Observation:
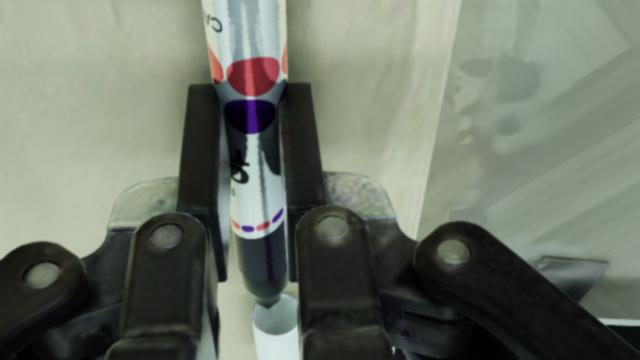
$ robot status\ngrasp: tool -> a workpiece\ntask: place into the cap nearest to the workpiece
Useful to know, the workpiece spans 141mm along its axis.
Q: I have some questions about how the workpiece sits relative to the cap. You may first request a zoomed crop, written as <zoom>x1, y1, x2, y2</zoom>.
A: <zoom>210, 210, 360, 360</zoom>
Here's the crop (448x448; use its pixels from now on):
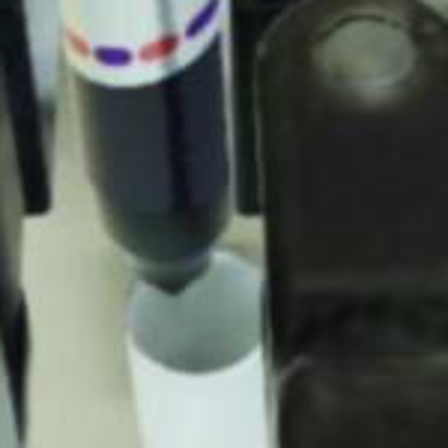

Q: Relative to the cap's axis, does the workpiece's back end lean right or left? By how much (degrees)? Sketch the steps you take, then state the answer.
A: Leading end at (173, 289)
30 mm back along its center line: (158, 97)
If it were straight, that would be at (154, 91)
The difference has a component of 3.4 px right
At about 11.69 px/mm, that's 3.4 / 11.69 = 0.3 mm
Its back end leans asin(0.3 / 30) = 1° that way, so its leading end points left
Final answer: Right, 1°

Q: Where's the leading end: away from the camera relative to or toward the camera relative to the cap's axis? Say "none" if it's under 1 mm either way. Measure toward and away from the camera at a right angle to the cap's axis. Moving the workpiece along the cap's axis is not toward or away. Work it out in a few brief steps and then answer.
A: Leading end at (173, 289), cap at (199, 310)
Gap along the axis ≈ 0.9 mm
Pushed straight in, it lands at (174, 295)
Its miss has a component of 17.3 px away from the camera
Scale that way ≈ 8.76 px/mm
Offset = 17.3 / 8.76 = 2.0 mm
Final answer: Away

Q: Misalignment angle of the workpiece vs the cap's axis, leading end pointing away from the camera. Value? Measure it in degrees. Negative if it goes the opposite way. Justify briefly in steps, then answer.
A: If it were straight, the workpiece would be seen about 34° from end-on
It's seen about 33° from end-on
Its back end leans 34 - 33 = 1° toward the camera, so its leading end points away from the camera
Final answer: 1
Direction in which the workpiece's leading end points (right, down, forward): [-0.01, 0.68, 0.73]
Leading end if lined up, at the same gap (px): (198, 304)
